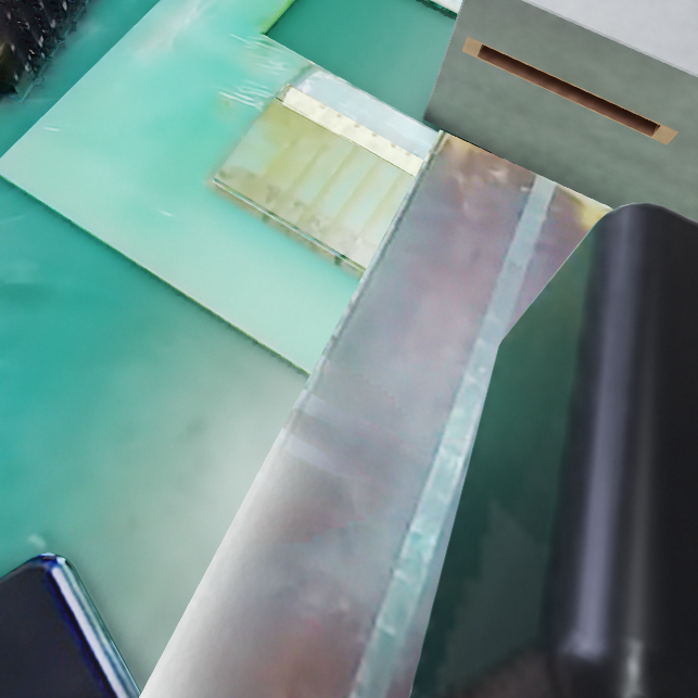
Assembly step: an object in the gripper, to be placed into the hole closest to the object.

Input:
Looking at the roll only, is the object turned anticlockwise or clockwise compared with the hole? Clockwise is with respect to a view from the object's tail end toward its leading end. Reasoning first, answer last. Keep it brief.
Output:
Across its leading end, its midline runs from (439, 130) to (621, 216)
Matched to the hole, that would run from (437, 134) to (624, 212)
So it's rolled about 3° clockwise
Answer: Clockwise
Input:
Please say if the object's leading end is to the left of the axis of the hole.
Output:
No
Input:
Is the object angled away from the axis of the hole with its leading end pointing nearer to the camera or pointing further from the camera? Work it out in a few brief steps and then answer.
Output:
If it were straight, the object would be seen about 50° from end-on
It's seen about 39° from end-on
Its tail end leans 50 - 39 = 11° nearer to the camera, so its leading end points further from the camera
Answer: Further
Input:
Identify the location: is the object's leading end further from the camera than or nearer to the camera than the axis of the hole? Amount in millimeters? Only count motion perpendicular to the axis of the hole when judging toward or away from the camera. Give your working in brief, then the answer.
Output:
Leading end at (529, 172), hole at (565, 89)
Gap along the axis ≈ 48.9 mm
Pushed straight in, it lands at (578, 80)
Its miss has a component of 13.3 px nearer to the camera
Scale that way ≈ 2.08 px/mm
Offset = 13.3 / 2.08 = 6.4 mm
Answer: Nearer, 6.4 mm
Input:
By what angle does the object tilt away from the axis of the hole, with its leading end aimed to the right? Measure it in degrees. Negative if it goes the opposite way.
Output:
-4
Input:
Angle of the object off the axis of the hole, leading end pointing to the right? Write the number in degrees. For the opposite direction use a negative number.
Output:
-4
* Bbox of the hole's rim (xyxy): [477, 44, 660, 136]
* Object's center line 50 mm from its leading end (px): (491, 270)
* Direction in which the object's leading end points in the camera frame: [0.43, -0.71, 0.55]
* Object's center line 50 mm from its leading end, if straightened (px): (470, 281)
